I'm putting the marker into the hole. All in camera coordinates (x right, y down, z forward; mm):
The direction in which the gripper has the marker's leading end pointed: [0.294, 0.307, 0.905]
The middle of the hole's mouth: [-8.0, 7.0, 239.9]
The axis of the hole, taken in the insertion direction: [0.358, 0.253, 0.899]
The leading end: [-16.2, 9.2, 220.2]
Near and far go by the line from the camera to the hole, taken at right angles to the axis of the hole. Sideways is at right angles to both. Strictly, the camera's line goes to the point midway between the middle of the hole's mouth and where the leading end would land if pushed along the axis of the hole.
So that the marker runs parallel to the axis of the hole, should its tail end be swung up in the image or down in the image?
Down

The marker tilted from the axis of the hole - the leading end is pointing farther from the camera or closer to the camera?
Farther

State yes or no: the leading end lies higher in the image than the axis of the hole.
No
